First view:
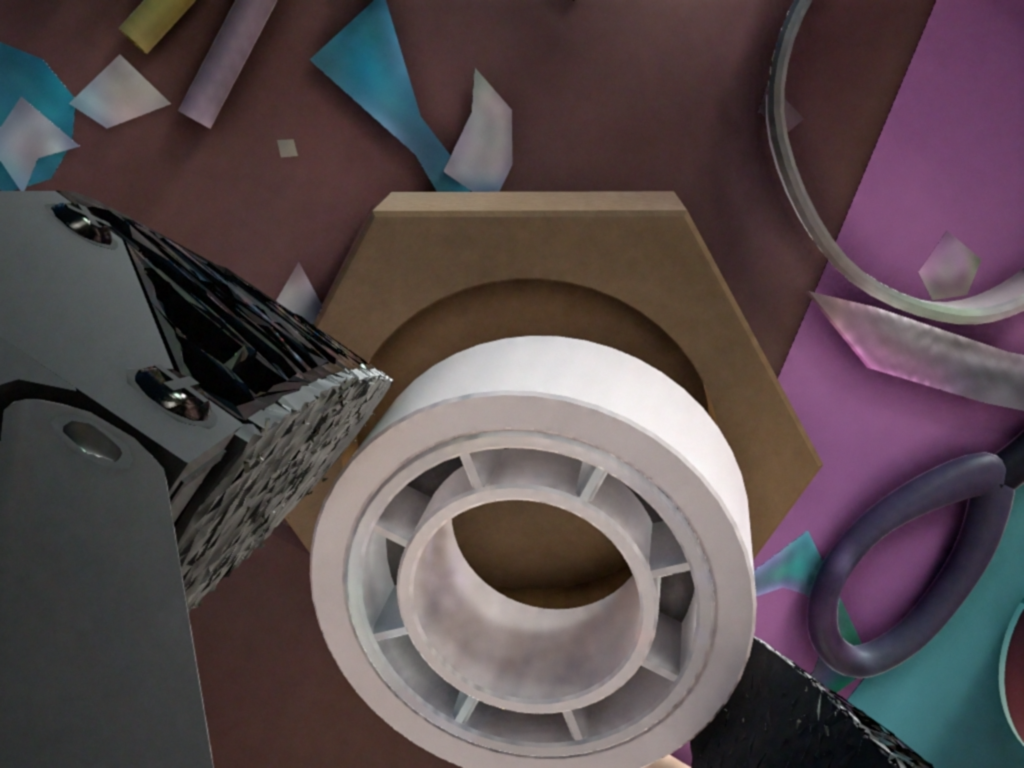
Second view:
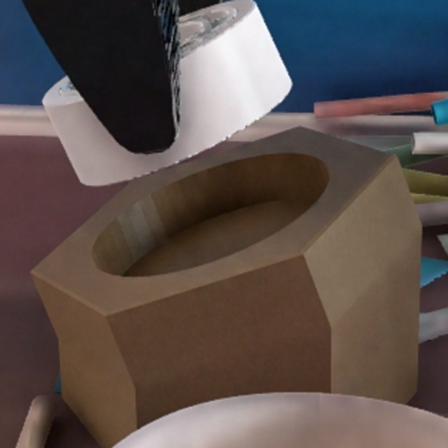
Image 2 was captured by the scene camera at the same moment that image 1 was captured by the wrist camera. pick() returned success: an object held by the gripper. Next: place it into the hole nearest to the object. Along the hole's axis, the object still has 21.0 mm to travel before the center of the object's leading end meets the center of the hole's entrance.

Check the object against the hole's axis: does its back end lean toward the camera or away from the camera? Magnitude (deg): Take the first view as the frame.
Away, 1.9°
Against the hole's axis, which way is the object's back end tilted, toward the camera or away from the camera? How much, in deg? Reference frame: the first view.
Away, 1.9°
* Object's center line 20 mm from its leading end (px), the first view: (525, 602)
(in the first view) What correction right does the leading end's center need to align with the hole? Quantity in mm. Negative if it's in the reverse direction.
-3.1
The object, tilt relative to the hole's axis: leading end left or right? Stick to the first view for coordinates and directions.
Right
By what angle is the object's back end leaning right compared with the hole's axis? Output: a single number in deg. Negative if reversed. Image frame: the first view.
-7.2
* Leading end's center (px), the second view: (185, 131)
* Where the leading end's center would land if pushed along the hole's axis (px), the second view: (217, 214)
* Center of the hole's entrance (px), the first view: (529, 463)
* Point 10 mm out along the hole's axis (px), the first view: (527, 490)
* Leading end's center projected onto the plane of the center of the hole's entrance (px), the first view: (550, 459)
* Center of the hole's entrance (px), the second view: (209, 212)
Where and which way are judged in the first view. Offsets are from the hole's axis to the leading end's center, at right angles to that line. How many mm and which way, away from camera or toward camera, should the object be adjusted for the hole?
0.8 mm away from the camera.
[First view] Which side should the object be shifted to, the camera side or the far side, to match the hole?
The far side, 0.8 mm.
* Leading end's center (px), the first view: (548, 521)
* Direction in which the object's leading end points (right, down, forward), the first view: [0.17, -0.34, 0.92]
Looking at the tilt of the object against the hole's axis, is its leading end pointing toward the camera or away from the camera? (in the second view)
Toward
